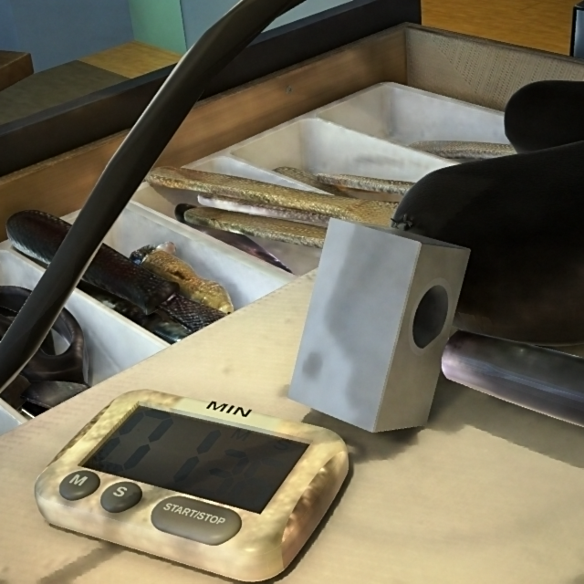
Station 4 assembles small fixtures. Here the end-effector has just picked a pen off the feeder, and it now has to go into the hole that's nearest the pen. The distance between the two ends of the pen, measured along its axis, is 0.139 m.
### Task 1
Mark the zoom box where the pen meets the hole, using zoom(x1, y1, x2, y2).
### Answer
zoom(340, 220, 570, 450)
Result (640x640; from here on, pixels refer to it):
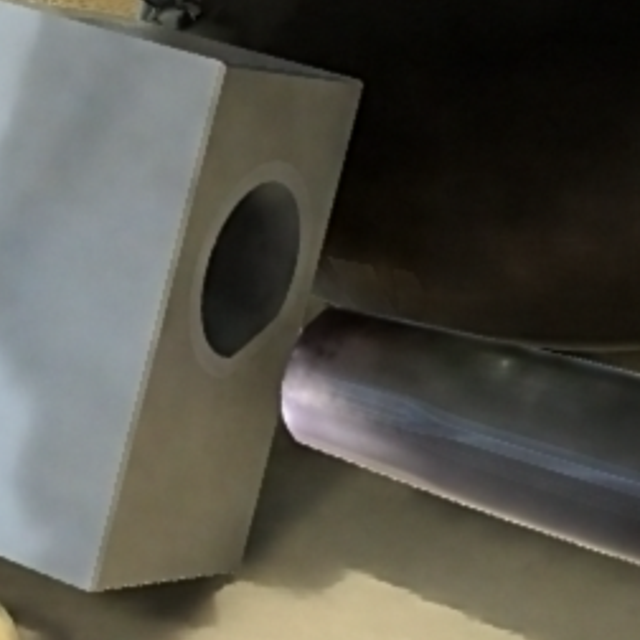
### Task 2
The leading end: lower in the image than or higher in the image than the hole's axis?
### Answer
lower
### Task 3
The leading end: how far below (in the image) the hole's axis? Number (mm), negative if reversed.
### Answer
8.6
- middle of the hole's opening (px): (251, 269)
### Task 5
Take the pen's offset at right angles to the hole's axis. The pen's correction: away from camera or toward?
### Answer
Toward the camera.
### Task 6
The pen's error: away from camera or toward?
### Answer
Away from the camera.
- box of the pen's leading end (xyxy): [277, 304, 351, 440]
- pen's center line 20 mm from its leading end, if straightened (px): (477, 427)
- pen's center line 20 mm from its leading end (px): (477, 420)
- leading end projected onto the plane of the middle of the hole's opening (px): (245, 348)
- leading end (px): (314, 372)
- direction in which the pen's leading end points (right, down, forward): [-0.78, -0.22, 0.59]
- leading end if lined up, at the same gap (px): (322, 292)
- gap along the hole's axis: 9.0 mm
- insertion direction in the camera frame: [-0.78, -0.26, 0.57]
